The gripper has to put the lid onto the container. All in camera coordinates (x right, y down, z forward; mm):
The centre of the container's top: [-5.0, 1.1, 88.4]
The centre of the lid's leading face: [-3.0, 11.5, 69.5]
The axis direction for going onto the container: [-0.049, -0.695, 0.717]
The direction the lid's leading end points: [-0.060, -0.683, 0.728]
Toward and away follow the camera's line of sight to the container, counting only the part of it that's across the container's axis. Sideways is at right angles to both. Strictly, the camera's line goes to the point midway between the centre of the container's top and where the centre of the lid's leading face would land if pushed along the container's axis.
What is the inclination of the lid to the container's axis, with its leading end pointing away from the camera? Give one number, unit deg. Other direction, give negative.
1
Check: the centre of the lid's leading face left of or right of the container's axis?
Right
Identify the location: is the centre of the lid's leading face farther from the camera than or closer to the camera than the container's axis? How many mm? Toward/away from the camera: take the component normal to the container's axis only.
Closer, 6 mm
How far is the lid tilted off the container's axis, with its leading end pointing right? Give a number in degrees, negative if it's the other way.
-1
